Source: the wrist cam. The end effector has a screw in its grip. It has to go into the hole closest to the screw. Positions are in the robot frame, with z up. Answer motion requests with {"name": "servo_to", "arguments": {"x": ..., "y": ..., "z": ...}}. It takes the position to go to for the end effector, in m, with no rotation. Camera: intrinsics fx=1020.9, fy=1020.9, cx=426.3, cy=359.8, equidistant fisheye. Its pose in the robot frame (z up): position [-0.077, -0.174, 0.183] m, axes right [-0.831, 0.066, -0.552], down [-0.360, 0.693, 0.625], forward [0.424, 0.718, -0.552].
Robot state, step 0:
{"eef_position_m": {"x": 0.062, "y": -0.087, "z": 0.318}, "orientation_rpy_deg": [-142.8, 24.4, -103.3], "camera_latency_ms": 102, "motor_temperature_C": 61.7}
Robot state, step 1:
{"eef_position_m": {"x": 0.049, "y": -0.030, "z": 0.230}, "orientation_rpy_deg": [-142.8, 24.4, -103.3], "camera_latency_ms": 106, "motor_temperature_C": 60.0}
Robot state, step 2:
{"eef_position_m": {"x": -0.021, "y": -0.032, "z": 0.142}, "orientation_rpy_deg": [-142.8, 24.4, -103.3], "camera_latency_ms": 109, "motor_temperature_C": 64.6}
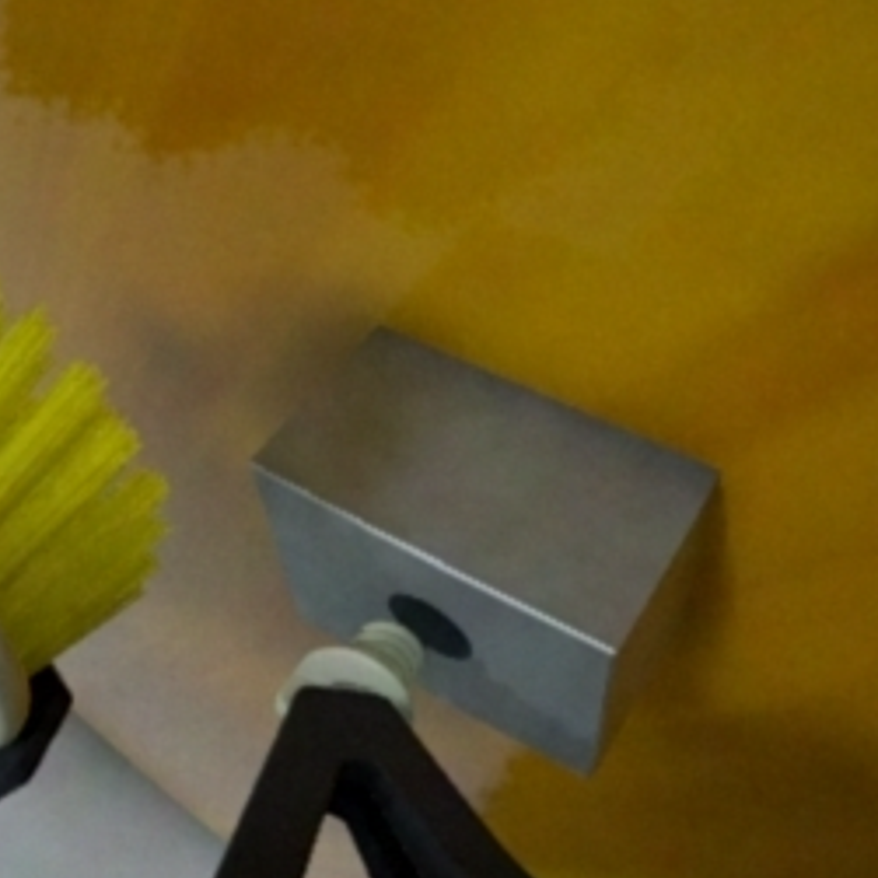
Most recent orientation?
[-142.8, 24.4, -103.3]
